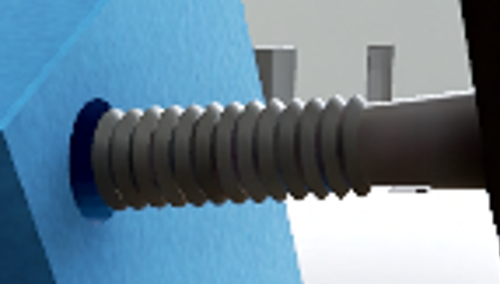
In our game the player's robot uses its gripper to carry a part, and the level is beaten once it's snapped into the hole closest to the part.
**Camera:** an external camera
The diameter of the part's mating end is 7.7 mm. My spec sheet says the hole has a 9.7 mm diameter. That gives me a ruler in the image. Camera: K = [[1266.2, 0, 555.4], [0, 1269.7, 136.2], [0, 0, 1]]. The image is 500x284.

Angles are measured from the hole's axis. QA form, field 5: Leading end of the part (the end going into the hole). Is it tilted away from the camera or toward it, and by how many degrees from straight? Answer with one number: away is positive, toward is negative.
3°
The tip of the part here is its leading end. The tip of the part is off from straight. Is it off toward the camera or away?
away
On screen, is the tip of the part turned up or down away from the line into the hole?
down
